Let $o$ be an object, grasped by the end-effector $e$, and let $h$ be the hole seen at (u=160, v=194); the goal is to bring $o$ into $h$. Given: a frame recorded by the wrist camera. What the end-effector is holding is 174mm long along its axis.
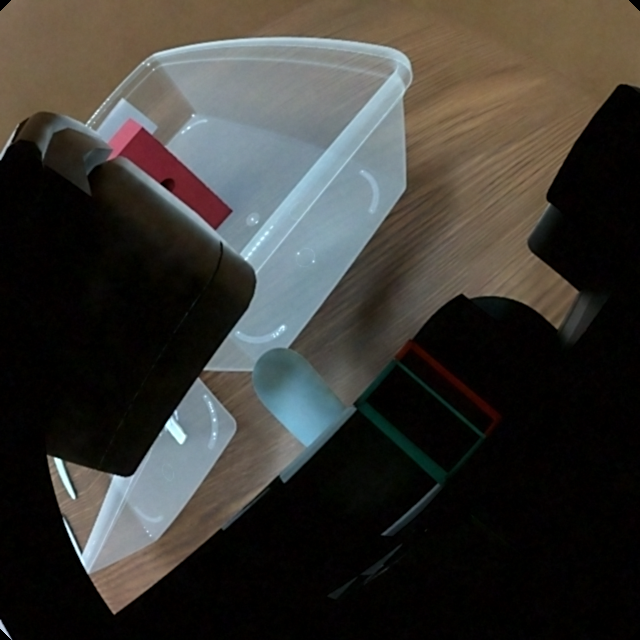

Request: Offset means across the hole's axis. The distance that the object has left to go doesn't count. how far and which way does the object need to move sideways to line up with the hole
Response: 14.1 mm right

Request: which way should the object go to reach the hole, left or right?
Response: right

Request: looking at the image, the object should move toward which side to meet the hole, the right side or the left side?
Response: the right side

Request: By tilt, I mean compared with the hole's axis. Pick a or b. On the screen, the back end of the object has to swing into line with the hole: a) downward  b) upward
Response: b

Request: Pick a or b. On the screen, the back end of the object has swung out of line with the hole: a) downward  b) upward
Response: a
